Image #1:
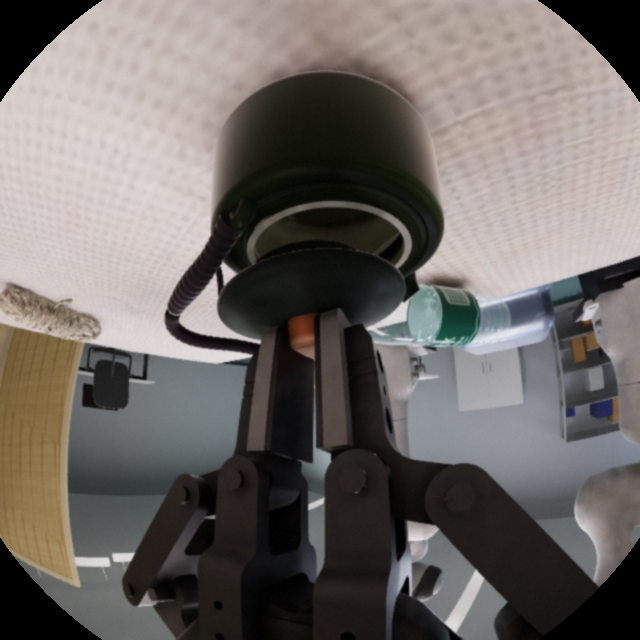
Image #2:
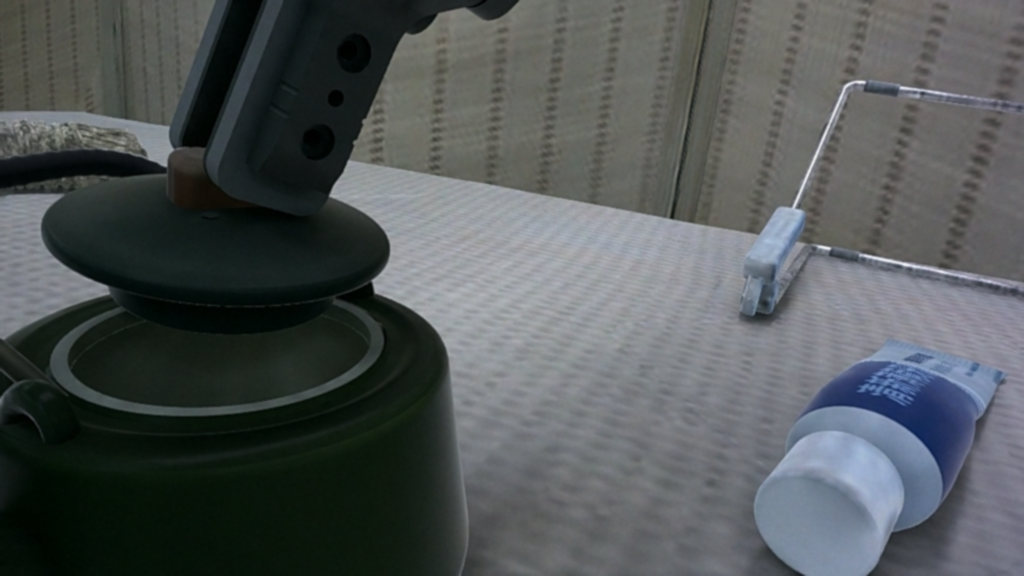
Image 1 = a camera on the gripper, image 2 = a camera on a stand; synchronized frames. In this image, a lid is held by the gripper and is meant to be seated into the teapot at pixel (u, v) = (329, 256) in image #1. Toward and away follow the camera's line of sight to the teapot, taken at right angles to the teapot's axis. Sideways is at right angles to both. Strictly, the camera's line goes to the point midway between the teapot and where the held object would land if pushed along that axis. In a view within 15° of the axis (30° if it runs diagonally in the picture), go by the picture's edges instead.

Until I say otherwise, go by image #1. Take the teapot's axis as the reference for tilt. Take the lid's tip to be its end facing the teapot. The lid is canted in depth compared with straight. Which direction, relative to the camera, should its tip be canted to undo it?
Toward the camera
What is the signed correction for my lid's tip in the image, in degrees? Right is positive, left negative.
6°
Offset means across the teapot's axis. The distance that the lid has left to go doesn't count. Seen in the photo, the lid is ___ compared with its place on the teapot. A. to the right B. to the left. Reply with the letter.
B
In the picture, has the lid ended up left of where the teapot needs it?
Yes
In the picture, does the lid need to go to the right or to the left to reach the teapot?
It needs to go to the right.
